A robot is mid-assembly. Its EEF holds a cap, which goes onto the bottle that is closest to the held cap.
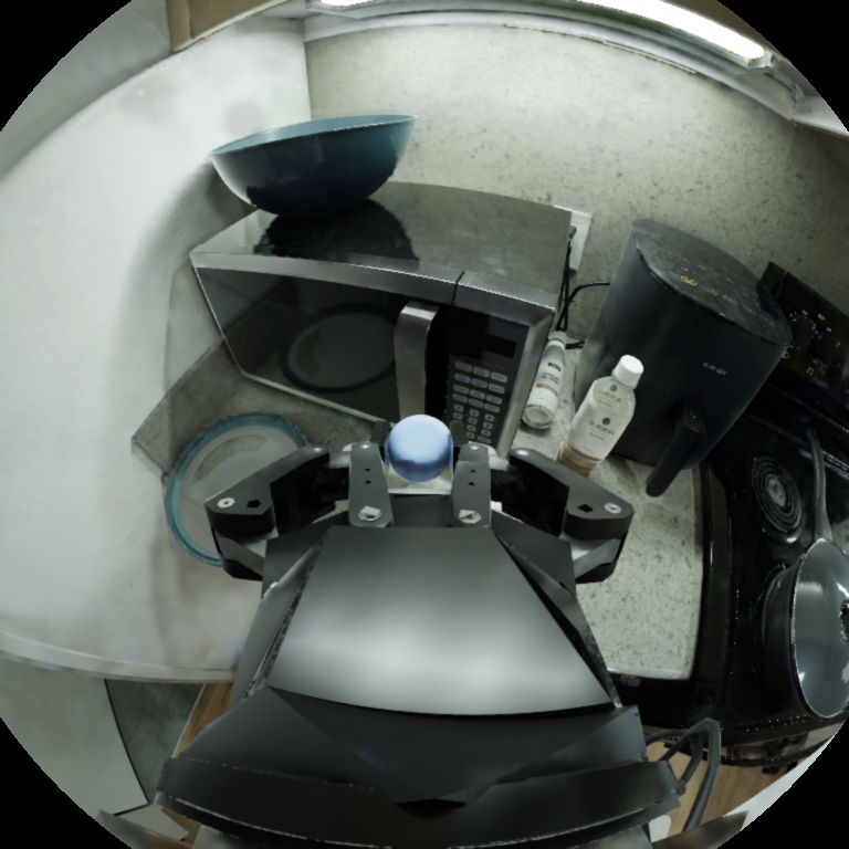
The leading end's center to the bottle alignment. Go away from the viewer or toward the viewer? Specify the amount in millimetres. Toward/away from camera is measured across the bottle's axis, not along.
12 mm toward
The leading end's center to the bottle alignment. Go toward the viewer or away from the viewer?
toward
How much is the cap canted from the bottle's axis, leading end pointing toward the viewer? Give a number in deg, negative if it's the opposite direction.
-6
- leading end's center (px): (420, 453)
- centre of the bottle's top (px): (420, 502)
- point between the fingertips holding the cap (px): (420, 438)
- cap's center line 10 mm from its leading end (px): (420, 444)
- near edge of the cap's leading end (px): (420, 482)
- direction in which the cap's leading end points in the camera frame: [-0.01, 0.51, 0.86]
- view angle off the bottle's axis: 24°
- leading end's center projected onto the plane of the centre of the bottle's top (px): (420, 484)
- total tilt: 6°
